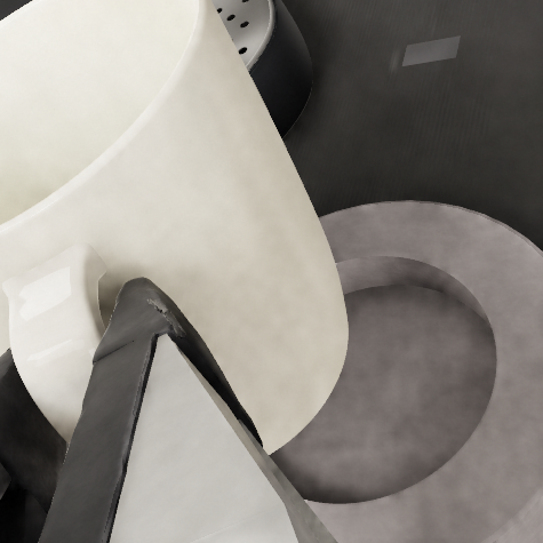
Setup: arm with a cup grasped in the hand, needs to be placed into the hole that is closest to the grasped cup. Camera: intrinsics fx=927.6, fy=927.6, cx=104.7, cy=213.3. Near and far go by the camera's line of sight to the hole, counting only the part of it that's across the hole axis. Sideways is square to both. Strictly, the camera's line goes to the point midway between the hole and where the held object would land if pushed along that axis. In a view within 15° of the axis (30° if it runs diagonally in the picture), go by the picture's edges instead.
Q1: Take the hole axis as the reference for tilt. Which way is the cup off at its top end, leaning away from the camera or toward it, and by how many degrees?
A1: Away from the camera, 5°
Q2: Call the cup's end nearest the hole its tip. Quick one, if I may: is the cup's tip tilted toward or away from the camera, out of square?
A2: Toward
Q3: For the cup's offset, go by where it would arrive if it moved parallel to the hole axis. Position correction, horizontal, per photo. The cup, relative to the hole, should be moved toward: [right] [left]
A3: Right
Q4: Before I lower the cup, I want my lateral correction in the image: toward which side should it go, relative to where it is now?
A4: The right.
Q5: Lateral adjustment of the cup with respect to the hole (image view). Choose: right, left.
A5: Right
